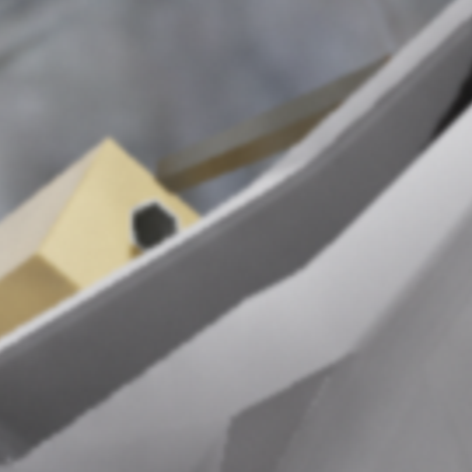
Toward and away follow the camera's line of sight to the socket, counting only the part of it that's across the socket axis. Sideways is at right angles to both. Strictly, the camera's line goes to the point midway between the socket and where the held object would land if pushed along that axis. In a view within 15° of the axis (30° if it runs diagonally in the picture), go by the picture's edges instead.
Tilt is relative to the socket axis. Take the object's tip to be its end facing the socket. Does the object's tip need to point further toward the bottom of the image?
Yes
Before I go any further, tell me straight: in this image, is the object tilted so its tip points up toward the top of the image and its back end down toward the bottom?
Yes
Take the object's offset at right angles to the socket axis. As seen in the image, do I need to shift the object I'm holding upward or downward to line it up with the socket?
downward
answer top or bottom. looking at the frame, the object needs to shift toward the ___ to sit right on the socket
bottom
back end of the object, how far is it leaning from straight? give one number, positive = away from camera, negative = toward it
-14°
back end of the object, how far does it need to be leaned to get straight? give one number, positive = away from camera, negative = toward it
+14°
